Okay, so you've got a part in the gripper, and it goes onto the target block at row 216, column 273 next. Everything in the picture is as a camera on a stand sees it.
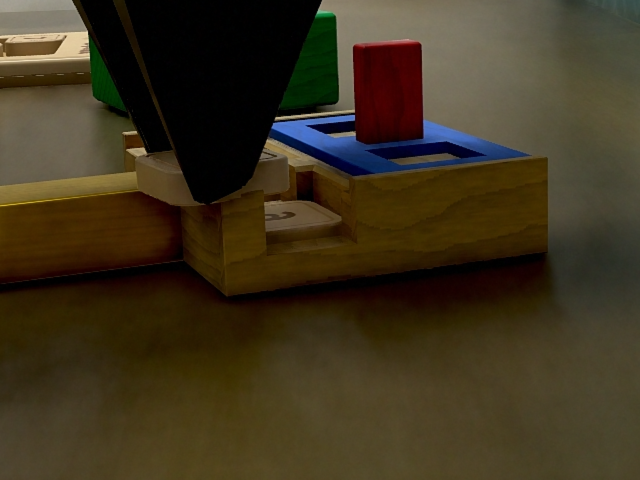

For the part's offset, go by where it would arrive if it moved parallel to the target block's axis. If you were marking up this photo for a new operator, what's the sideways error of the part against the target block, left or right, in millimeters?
Left, 13.3 mm
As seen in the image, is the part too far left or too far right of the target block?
Too far left
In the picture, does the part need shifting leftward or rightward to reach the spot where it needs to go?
It needs shifting rightward.
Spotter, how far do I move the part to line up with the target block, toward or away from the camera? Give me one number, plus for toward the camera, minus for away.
-15.1 mm
